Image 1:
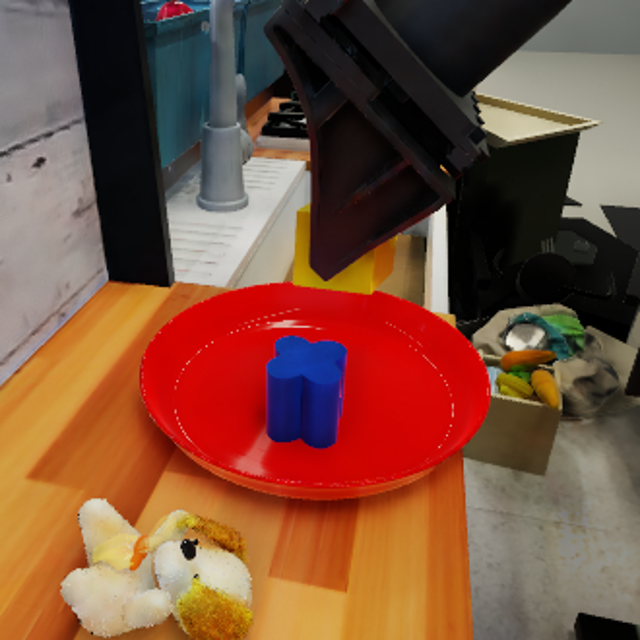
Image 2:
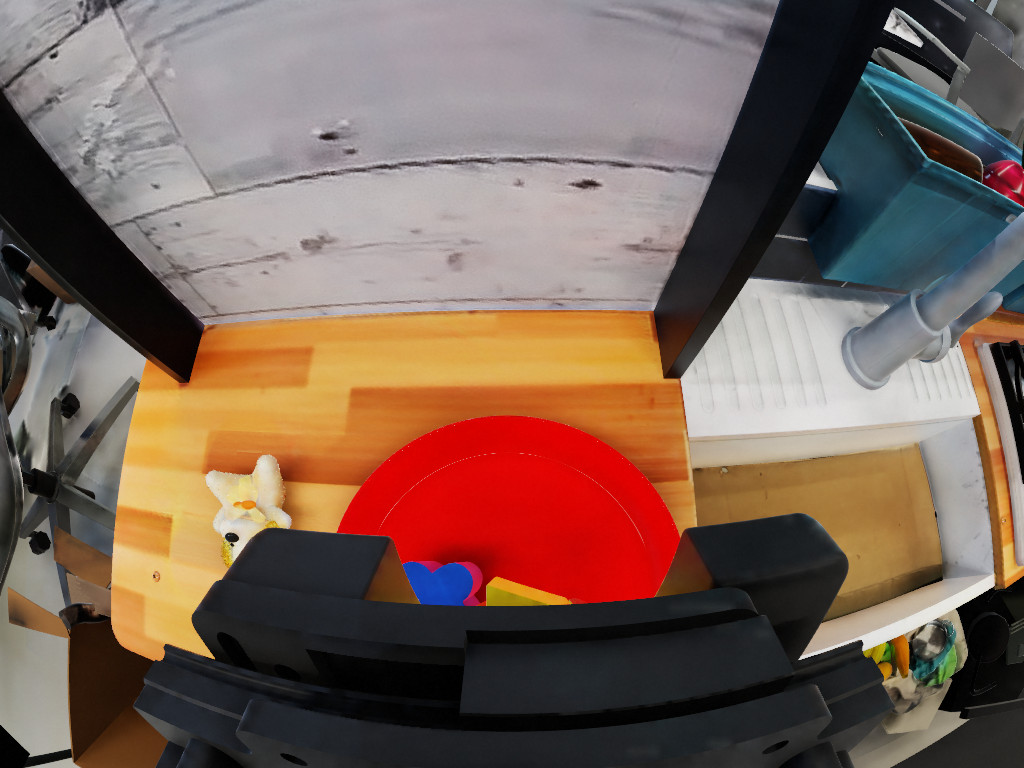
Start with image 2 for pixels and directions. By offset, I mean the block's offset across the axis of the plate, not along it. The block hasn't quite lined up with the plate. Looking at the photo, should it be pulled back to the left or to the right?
It should be pulled back to the left.

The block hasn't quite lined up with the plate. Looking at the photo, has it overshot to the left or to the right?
It has overshot to the right.

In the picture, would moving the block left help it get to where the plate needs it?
Yes

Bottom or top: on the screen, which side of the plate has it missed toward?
bottom

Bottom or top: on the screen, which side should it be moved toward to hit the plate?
top

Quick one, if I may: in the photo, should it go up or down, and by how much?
Up, 12 mm
